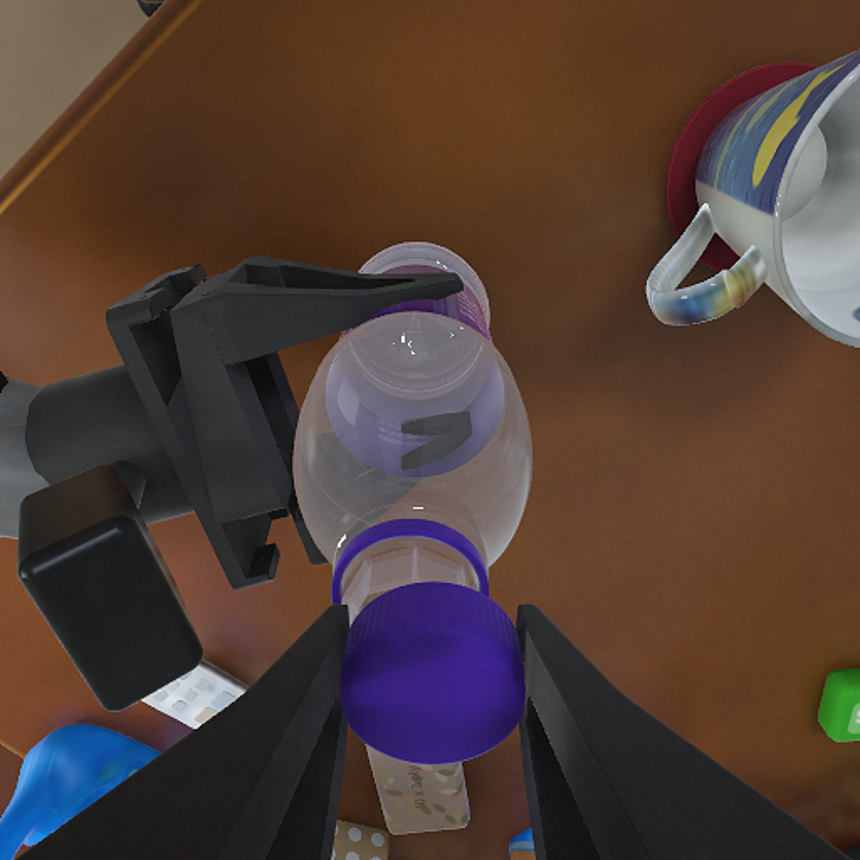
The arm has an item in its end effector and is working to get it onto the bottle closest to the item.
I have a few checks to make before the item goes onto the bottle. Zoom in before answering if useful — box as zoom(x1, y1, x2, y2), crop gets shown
zoom(280, 480, 620, 820)
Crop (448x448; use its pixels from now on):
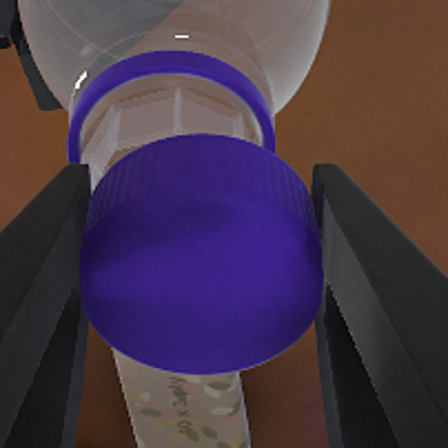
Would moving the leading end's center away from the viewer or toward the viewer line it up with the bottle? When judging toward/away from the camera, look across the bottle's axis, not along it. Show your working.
Leading end at (200, 224), bottle at (170, 203)
Gap along the axis ≈ 0.9 mm
Pushed straight on, it lands at (200, 219)
Its miss has a component of 16.1 px away from the viewer
Scale that way ≈ 5.85 px/mm
Offset = 16.1 / 5.85 = 2.8 mm
Answer: Toward
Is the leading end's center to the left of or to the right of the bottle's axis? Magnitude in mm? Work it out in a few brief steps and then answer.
Leading end at (200, 224), bottle at (170, 203)
Gap along the axis ≈ 0.9 mm
Pushed straight on, it lands at (200, 219)
Its miss has a component of 30.2 px to the right
Scale that way ≈ 7.7 px/mm
Offset = 30.2 / 7.7 = 3.9 mm
Answer: Right, 3.9 mm
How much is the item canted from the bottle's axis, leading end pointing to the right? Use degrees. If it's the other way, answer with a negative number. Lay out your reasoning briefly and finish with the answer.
Leading end at (200, 224)
10 mm back along its center line: (201, 285)
If it were straight, that would be at (202, 286)
The difference has a component of 0.9 px to the left
At about 8.4 px/mm, that's 0.9 / 8.4 = 0.1 mm
Its back end leans asin(0.1 / 10) = 1° that way, so its leading end points to the right
Answer: 1
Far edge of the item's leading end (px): (199, 307)
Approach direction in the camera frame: [-0.01, -0.44, 0.90]
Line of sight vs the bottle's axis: 43 degrees
